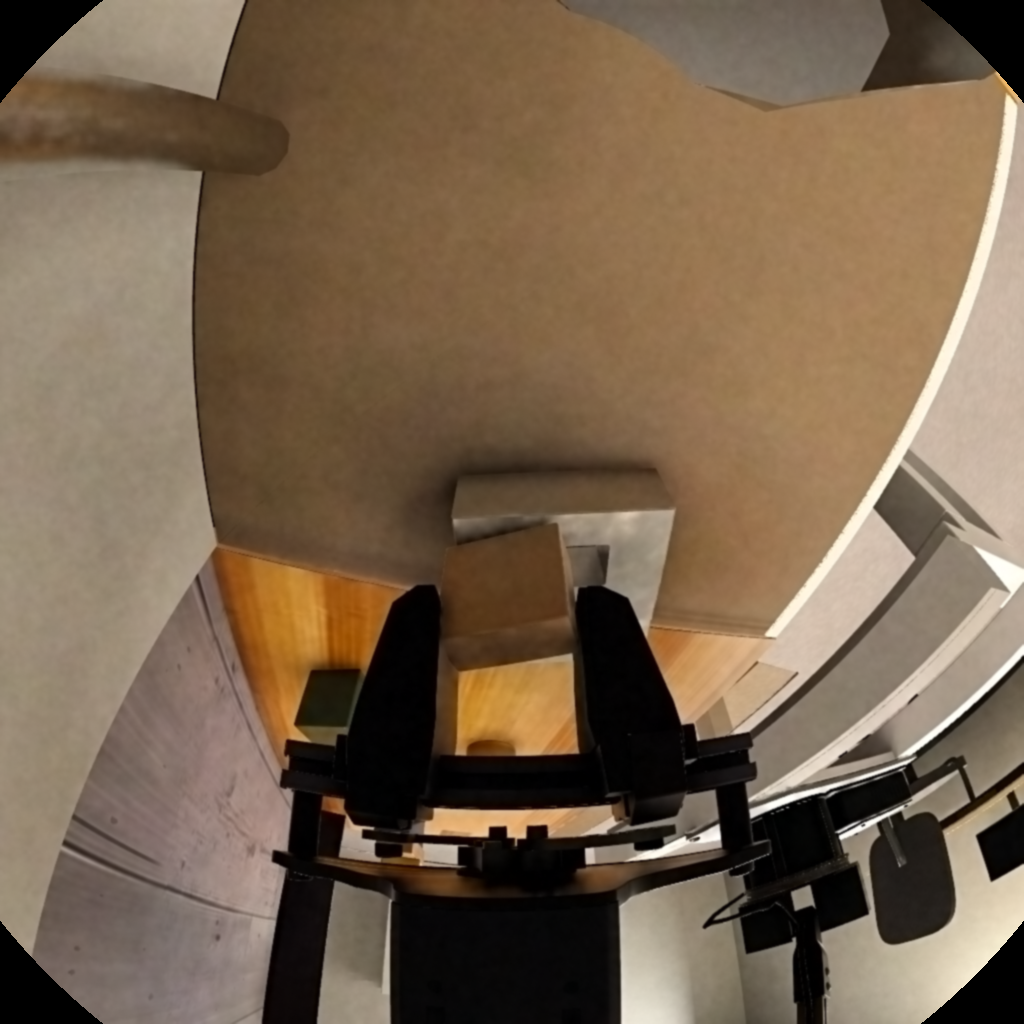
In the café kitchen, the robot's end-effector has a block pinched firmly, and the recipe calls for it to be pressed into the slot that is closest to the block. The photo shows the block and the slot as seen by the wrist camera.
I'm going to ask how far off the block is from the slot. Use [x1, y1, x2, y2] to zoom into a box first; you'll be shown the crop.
[380, 450, 710, 780]
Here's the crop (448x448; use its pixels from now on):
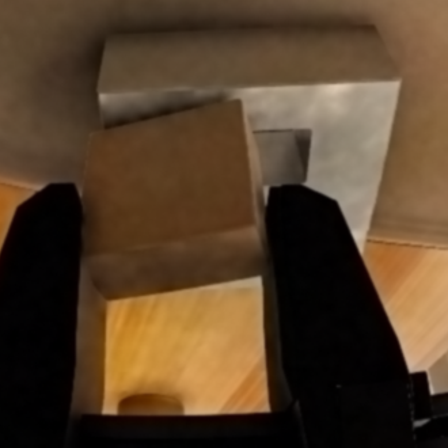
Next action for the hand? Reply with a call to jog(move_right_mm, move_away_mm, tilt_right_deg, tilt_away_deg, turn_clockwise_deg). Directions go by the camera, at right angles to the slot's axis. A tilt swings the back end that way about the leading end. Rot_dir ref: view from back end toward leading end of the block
jog(11.4, 7.9, 1, -4, 15)
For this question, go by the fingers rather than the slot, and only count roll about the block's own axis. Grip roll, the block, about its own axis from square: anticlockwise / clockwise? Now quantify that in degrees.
anticlockwise, 15°
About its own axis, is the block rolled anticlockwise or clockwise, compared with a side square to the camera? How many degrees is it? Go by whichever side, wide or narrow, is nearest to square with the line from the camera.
anticlockwise, 18°
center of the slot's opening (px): (234, 160)
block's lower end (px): (174, 140)
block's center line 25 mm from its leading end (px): (174, 248)
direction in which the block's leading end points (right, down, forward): [0.00, -0.64, 0.77]
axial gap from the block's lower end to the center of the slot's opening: 1.8 mm
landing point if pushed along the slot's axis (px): (174, 134)
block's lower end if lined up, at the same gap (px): (235, 167)
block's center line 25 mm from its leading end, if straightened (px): (174, 241)
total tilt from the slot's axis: 4°
